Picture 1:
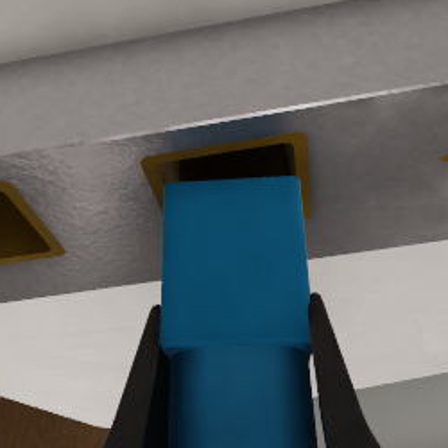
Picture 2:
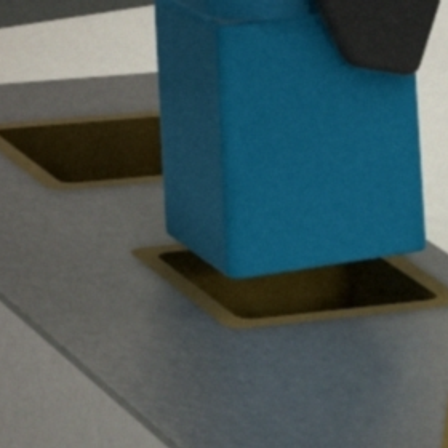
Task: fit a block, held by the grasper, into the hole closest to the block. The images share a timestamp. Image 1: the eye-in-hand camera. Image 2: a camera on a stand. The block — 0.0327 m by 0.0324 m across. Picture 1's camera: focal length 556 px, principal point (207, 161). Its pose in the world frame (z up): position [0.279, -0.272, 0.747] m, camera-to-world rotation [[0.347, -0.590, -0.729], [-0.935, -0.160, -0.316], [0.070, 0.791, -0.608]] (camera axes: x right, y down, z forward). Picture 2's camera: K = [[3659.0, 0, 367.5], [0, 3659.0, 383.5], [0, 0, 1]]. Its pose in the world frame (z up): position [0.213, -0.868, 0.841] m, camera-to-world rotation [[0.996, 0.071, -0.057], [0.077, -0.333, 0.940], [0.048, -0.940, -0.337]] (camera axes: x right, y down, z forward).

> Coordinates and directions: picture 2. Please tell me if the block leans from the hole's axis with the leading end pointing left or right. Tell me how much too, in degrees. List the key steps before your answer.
Leading end at (294, 240)
30 mm back along its center line: (283, 52)
If it were straight, that would be at (302, 53)
The difference has a component of 18.7 px left
At about 6.54 px/mm, that's 18.7 / 6.54 = 2.9 mm
Its tail end leans asin(2.9 / 30) = 6° that way, so its leading end points right
So: Right, 6 degrees
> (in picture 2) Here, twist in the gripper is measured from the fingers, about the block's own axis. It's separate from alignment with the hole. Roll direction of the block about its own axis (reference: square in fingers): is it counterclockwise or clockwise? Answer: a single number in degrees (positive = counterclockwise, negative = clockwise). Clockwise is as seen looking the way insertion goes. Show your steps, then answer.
Across its leading end, its midline runs from (196, 255) to (390, 226)
Square in the fingers, that would run from (199, 258) to (386, 224)
So it's rolled about 6° clockwise
So: -6
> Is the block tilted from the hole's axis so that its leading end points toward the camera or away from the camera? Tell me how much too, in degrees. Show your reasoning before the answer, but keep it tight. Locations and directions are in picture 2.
If it were straight, the block would be seen about 72° from end-on
It's seen about 75° from end-on
Its tail end leans 75 - 72 = 3° away from the camera, so its leading end points toward the camera
So: Toward, 3 degrees
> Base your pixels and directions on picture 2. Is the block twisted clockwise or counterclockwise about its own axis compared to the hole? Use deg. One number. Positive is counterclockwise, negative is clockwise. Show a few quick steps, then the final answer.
Across its leading end, its midline runs from (196, 255) to (390, 226)
Matched to the hole, that would run from (198, 257) to (387, 224)
So it's rolled about 4° clockwise
So: -4
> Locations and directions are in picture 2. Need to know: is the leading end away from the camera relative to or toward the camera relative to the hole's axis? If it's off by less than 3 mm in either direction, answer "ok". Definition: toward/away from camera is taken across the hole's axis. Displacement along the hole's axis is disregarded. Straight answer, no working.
ok
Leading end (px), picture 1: (234, 210)
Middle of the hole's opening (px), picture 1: (232, 191)
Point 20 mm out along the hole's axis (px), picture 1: (240, 258)
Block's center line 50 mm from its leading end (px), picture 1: (242, 419)
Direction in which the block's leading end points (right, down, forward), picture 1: [-0.01, -0.84, 0.54]
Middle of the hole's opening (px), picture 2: (296, 275)
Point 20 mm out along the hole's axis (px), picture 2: (301, 152)
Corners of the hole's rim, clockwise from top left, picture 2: (153, 253), (347, 234), (442, 298), (241, 320)
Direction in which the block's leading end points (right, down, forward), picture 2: [0.05, 0.95, 0.30]
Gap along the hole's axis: 5.7 mm
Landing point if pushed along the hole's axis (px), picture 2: (292, 275)
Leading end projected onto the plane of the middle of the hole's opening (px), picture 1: (232, 192)
